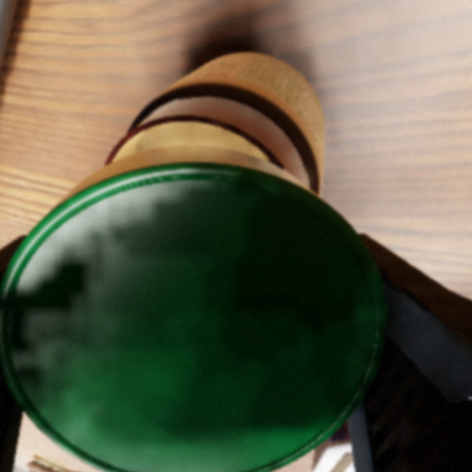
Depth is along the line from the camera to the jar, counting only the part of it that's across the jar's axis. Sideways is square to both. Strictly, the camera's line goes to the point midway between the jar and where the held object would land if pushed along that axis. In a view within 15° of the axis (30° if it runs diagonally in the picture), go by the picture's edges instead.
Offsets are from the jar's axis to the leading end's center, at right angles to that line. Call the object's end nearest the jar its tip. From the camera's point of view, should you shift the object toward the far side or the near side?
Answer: The far side
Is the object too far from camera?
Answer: No
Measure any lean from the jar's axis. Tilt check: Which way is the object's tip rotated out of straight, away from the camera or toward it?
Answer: The tip is rotated 22° away from the camera.
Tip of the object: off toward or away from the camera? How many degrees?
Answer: Away, 22°
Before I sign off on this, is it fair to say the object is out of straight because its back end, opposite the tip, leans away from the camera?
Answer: No
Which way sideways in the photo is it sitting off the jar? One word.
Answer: right
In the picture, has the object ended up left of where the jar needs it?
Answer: No
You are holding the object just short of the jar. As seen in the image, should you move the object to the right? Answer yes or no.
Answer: No
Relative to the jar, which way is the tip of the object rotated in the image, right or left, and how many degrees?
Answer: Left, 11 degrees
